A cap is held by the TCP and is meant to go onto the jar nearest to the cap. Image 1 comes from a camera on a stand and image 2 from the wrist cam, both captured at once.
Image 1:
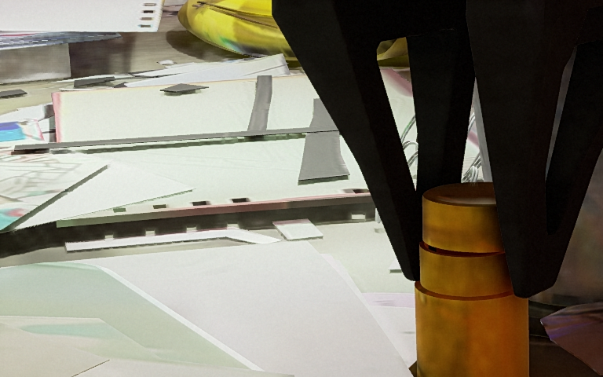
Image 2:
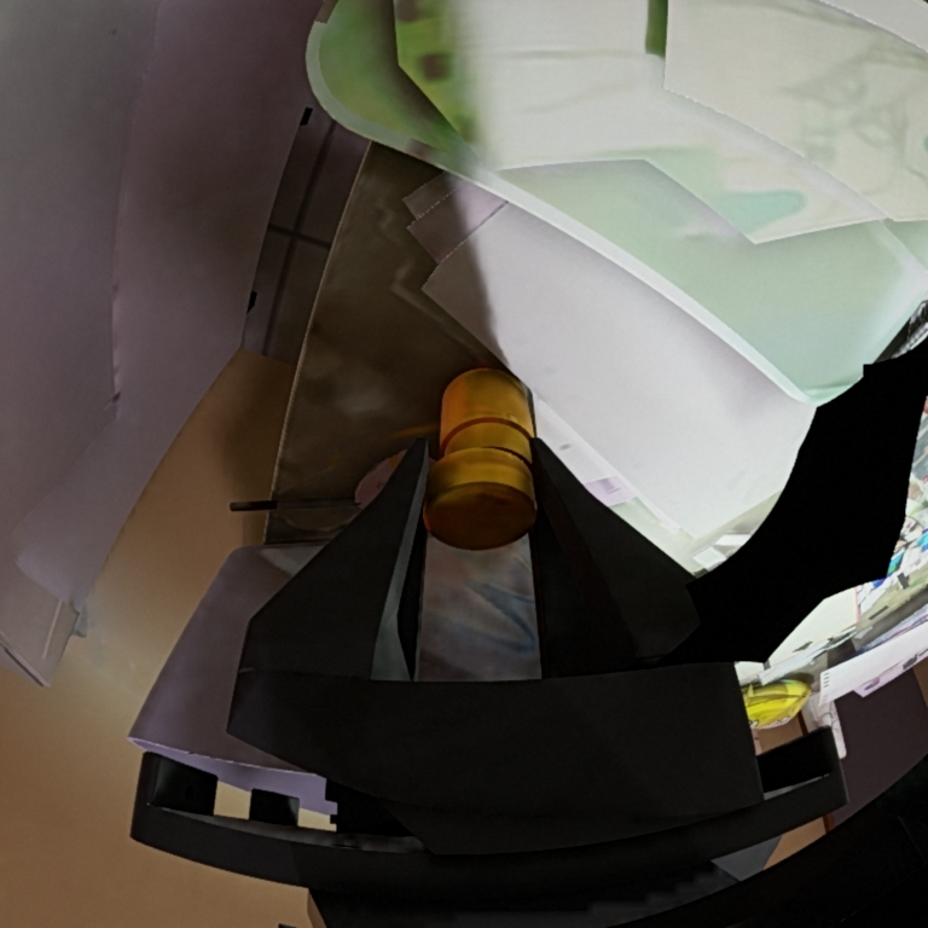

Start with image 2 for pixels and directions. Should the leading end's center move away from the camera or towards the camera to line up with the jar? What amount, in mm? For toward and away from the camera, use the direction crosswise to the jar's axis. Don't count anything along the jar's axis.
towards, 0.5 mm
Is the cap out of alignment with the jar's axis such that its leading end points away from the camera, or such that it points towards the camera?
towards
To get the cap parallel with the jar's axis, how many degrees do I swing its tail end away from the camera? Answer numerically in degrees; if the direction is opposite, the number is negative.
-3.0
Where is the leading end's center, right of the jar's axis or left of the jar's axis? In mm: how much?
left, 3.0 mm
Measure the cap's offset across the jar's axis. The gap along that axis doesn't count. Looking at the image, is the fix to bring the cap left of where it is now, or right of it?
The fix is to bring it right.
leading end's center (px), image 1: (482,238)
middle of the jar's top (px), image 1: (470,242)
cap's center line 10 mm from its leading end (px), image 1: (481,197)
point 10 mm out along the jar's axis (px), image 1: (469,202)
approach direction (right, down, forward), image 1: [0.05, 0.97, 0.25]
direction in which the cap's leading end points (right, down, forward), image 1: [0.03, 0.98, 0.20]
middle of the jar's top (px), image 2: (489,481)
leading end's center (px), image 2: (478,486)
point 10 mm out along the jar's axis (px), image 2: (491,509)
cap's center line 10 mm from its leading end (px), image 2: (480,516)
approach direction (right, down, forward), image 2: [0.00, -0.68, 0.74]
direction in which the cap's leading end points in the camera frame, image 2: [-0.02, -0.71, 0.70]
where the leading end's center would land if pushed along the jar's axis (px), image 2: (478,483)
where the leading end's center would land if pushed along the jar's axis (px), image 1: (482,243)
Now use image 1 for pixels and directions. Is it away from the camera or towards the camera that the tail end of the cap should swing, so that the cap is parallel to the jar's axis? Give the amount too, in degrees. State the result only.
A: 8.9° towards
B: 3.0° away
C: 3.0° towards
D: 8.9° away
C
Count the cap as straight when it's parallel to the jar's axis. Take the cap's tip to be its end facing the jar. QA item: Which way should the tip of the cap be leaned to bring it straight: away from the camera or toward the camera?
The tip should be leaned 3.0° away from the camera.
